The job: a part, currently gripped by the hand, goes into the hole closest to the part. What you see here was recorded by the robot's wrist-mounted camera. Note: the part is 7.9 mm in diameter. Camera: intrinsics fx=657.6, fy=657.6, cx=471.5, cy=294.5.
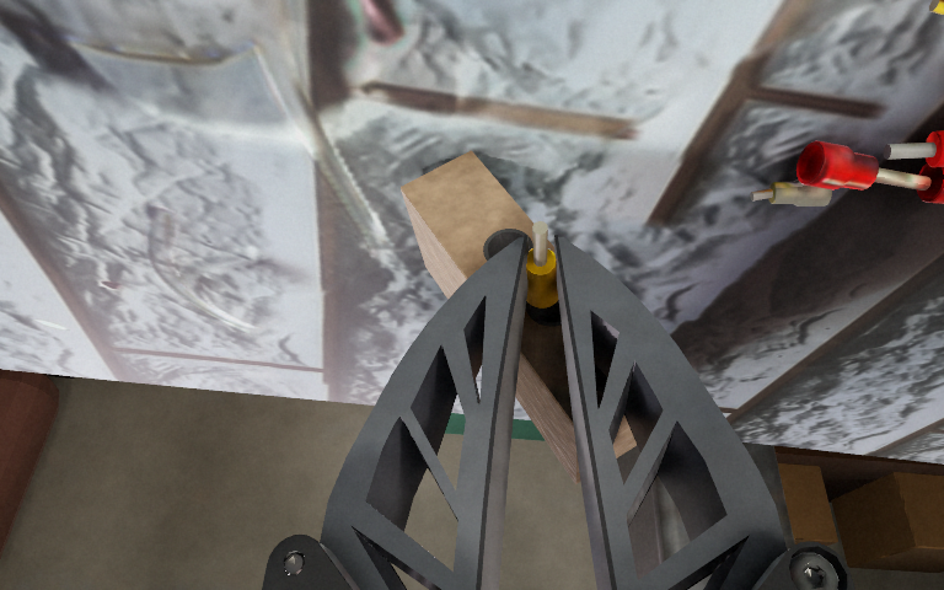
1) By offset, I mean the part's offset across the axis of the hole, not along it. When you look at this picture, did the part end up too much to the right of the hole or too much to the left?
left

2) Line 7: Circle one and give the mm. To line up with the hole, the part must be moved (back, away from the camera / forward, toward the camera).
Forward, toward the camera, 1.6 mm

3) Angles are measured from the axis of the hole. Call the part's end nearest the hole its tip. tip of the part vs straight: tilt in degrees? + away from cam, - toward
+9°

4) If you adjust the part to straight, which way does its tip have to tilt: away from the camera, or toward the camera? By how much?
Toward the camera, 9 degrees

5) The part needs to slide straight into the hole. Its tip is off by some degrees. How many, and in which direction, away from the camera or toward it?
9 degrees, away from the camera.
